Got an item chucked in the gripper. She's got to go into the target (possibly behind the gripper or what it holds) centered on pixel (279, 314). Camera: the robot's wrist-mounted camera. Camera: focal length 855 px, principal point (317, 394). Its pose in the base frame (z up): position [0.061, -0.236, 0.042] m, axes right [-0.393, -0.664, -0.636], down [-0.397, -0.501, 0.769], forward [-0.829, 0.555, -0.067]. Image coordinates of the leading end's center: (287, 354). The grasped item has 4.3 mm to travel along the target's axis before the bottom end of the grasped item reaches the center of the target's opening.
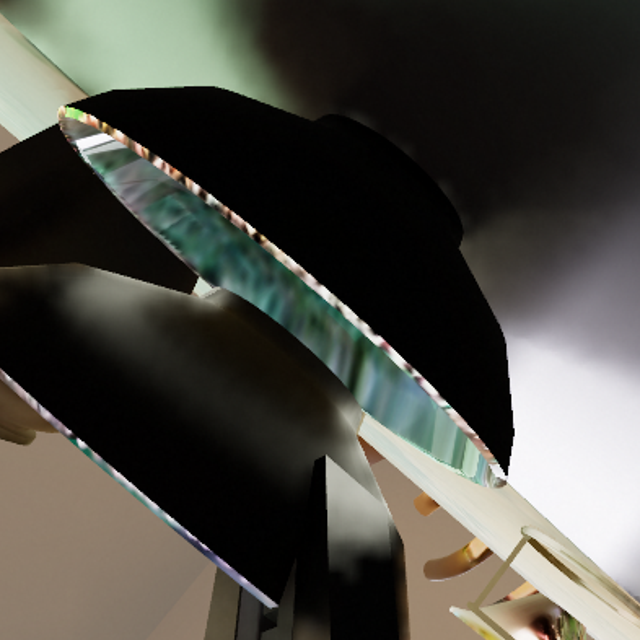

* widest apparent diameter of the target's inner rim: 551 px
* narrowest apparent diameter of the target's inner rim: 64 px
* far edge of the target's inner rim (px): (268, 333)
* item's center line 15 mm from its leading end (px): (221, 430)
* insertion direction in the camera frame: [0.64, -0.77, 0.07]
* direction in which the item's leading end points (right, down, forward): [0.64, -0.75, 0.16]
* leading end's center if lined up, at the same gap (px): (261, 335)
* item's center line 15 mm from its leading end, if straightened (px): (222, 431)
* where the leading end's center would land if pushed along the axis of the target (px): (306, 331)
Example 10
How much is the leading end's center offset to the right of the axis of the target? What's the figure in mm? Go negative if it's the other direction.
5
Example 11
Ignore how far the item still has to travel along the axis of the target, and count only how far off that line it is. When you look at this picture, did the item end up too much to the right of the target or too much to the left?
right
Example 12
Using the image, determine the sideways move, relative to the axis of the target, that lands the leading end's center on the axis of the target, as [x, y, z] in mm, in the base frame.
[-0.6, 6.5, 0.0]
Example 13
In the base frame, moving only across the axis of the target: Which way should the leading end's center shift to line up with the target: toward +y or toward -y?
+y
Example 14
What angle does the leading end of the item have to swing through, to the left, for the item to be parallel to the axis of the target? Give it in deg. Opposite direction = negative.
1
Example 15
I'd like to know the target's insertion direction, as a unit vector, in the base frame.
[0.00, 0.00, -1.00]
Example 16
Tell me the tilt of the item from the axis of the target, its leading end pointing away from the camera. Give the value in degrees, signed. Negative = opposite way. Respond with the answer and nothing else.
5
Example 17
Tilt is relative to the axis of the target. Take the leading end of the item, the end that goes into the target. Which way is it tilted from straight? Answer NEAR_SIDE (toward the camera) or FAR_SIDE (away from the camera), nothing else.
FAR_SIDE
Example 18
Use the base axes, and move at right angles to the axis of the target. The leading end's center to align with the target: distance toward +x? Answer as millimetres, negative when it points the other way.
-1
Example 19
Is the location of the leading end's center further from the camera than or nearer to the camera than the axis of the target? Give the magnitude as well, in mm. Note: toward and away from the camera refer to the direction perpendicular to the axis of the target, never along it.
Hard to tell from this view: probably between 8 mm nearer and 2 mm further. A closer look or another angle would help.
